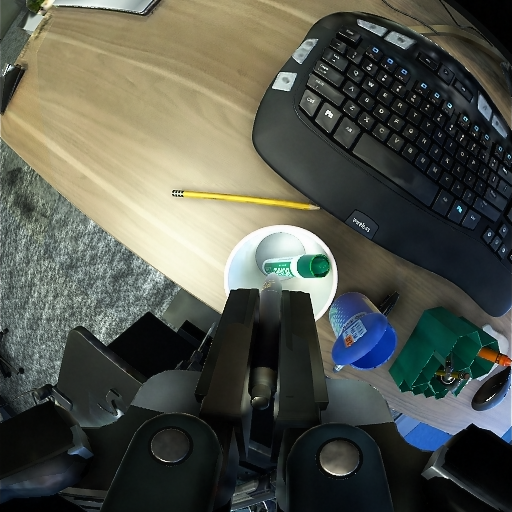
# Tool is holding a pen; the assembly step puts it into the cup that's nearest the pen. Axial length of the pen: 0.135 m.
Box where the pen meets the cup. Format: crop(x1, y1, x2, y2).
crop(110, 80, 380, 350)
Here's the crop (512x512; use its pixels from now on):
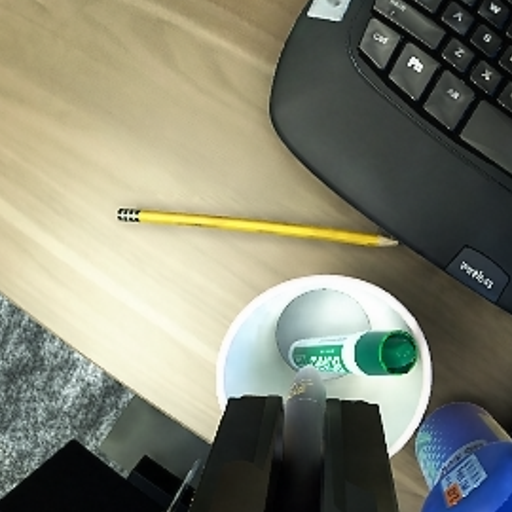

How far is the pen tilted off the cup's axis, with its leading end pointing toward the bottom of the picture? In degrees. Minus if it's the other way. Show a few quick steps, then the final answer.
Leading end at [309, 372]
50 mm back along its center line: [306, 402]
If it were straight, that would be at [304, 423]
The difference has a component of 20.7 px toward the top of the picture
At about 3.75 px/mm, that's 20.7 / 3.75 = 5.5 mm
Its tail end leans asin(5.5 / 50) = 6° that way, so its leading end points toward the bottom of the picture
Final answer: 6

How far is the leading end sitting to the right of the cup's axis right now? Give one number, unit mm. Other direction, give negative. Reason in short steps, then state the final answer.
Leading end at [309, 372], cup at [324, 383]
Gap along the axis ≈ 26.7 mm
Pushed straight in, it lands at [311, 354]
Its miss has a component of 13.8 px to the left
Scale that way ≈ 2.48 px/mm
Offset = 13.8 / 2.48 = 5.6 mm
Final answer: -5.6

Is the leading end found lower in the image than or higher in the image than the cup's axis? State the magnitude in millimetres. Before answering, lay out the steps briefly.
Leading end at [309, 372], cup at [324, 383]
Gap along the axis ≈ 26.7 mm
Pushed straight in, it lands at [311, 354]
Its miss has a component of 28.9 px toward the top of the picture
Scale that way ≈ 2.4 px/mm
Offset = 28.9 / 2.4 = 12.0 mm
Final answer: higher, 12.0 mm

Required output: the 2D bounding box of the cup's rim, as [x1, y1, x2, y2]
[224, 284, 424, 474]

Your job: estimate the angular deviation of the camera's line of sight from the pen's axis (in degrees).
9°

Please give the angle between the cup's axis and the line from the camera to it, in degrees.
16°

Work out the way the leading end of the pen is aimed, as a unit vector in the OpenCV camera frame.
[0.08, -0.08, 0.99]

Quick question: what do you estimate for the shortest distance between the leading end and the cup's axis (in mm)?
13.3 mm
